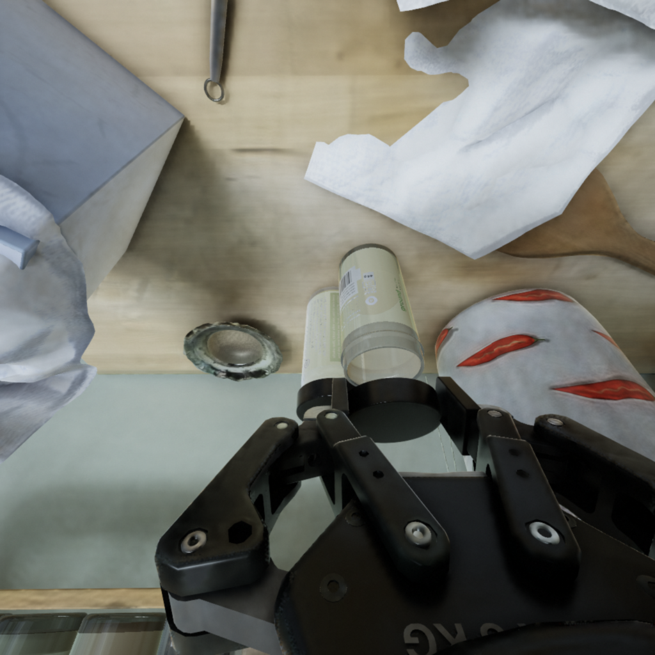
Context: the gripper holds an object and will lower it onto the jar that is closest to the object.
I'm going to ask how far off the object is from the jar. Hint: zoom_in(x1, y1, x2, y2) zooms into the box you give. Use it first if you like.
zoom_in(280, 290, 450, 460)
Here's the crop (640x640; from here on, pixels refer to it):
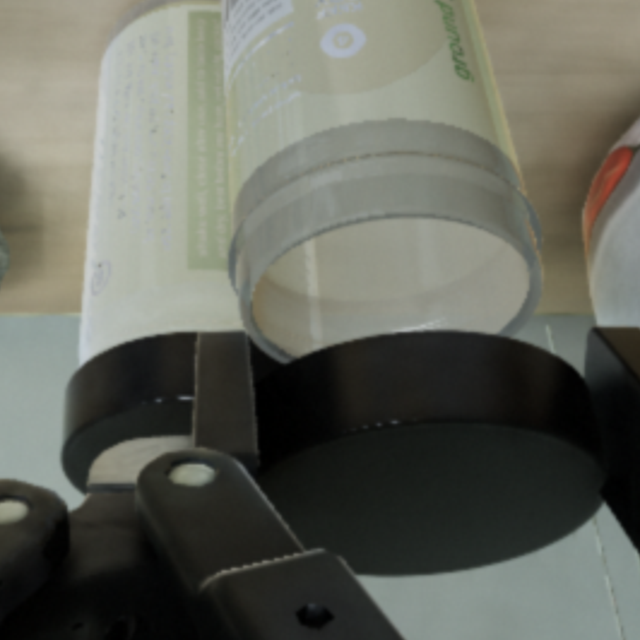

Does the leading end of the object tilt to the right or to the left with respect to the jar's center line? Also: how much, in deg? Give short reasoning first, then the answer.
Leading end at [406, 424]
10 mm back along its center line: [416, 489]
If it were straight, that would be at [416, 489]
The difference has a component of 0.3 px to the right
At about 7.21 px/mm, that's 0.3 / 7.21 = 0.0 mm
Its rear end leans asin(0.0 / 10) = 0° that way
Answer: 0 degrees

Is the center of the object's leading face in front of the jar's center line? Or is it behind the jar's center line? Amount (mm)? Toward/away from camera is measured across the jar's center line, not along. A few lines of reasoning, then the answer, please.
Leading end at [406, 424], jar at [389, 305]
Gap along the axis ≈ 18.3 mm
Pushed straight on, it lands at [390, 318]
Its miss has a component of 13.5 px away from the viewer
Scale that way ≈ 3.53 px/mm
Offset = 13.5 / 3.53 = 3.8 mm
Answer: Behind, 3.8 mm

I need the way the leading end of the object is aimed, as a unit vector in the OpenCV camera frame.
[-0.01, -0.75, 0.66]

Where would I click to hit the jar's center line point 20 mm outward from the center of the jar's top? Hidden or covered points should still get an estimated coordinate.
[407, 422]
